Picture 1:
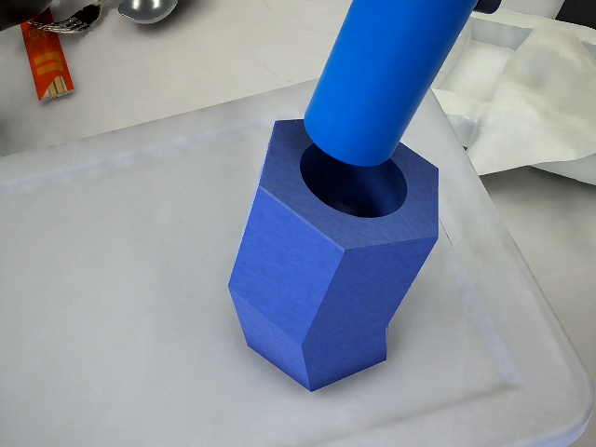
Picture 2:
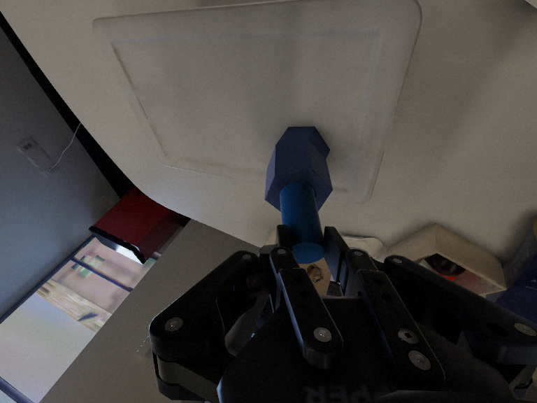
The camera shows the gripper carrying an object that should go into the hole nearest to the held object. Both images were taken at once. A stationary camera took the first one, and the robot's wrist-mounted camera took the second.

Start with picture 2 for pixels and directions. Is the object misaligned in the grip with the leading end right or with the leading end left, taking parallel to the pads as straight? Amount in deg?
Left, 1°
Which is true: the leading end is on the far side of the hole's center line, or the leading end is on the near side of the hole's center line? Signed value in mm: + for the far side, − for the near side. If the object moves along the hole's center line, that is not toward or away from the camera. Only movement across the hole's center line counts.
-10.3
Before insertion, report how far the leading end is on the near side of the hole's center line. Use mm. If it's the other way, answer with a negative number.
10.3
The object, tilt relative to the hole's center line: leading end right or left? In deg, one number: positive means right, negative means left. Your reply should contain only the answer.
-3
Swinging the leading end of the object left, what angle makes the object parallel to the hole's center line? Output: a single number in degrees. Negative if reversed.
-3
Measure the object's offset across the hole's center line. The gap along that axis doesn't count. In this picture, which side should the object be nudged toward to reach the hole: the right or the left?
It should be nudged toward the right.
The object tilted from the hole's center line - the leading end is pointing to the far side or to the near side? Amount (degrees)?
Near side, 2°
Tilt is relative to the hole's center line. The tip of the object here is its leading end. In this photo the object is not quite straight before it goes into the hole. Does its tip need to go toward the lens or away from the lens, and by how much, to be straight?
Away from the lens, 2°
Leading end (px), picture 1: (349, 132)
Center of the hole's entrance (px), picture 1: (354, 176)
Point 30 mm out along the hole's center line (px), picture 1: (386, 99)
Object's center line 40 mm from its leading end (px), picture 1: (402, 24)
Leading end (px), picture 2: (296, 193)
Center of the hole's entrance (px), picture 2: (297, 195)
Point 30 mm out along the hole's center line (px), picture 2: (299, 220)
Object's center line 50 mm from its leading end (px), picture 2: (303, 243)
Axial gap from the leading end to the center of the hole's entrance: 8.6 mm
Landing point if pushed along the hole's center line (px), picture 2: (296, 187)
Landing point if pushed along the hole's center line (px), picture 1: (341, 152)
